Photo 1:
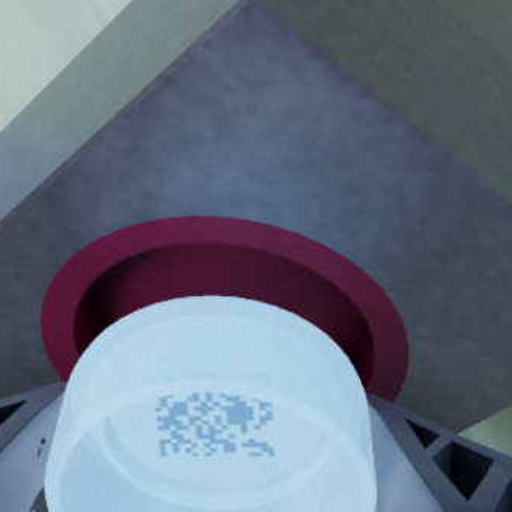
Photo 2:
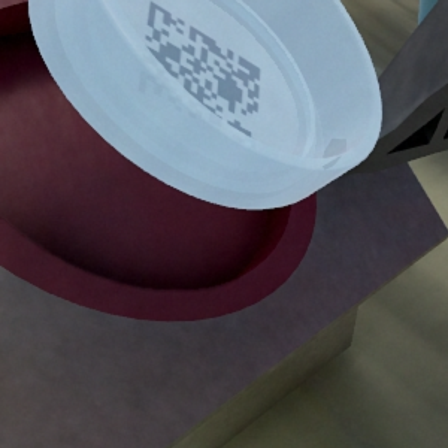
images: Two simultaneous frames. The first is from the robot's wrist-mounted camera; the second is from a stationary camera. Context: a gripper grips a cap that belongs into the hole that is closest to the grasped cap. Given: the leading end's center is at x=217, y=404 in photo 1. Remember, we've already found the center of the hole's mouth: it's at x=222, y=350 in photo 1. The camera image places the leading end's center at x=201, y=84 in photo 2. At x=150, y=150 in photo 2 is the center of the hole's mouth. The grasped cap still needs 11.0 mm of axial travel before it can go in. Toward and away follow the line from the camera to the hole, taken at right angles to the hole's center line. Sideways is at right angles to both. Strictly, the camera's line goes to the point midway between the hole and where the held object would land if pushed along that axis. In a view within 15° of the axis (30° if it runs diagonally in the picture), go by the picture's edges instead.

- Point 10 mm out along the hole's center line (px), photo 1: x=211, y=422
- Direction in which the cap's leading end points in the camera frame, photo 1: [0.02, -0.48, 0.88]
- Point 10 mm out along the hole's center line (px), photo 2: x=182, y=117
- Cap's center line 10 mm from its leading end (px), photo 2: x=249, y=39
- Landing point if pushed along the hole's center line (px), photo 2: x=165, y=121
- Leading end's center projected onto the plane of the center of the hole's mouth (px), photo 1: x=228, y=324
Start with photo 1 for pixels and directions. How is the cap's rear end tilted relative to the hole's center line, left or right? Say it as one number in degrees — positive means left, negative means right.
-3.4
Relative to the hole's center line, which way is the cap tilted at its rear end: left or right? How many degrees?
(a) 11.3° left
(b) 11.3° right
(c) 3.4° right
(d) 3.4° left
c
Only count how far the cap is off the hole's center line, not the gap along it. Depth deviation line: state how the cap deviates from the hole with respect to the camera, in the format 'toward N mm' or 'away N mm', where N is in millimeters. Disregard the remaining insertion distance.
toward 4.8 mm
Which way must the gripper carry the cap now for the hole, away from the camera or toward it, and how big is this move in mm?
Away from the camera, 4.8 mm.
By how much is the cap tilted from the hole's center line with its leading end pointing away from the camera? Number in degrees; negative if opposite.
7.4
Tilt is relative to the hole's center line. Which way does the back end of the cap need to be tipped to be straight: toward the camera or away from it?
The back end needs to be tipped away from the camera.
